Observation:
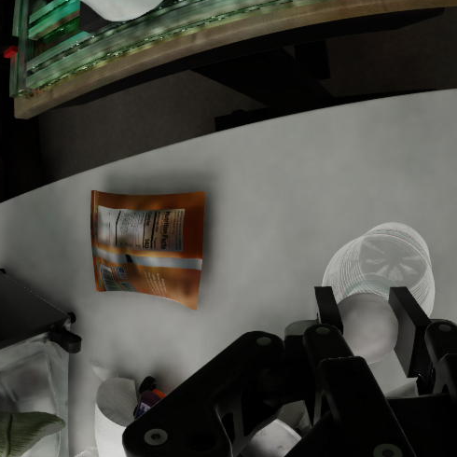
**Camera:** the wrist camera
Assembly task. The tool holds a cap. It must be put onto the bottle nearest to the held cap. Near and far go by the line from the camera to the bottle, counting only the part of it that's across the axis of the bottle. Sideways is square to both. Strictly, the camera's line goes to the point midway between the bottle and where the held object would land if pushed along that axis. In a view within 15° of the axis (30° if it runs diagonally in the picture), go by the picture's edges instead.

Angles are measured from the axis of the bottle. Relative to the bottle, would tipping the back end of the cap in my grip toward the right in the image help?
No
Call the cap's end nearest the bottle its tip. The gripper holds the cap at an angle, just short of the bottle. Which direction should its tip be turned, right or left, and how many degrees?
Right, 20.7 degrees
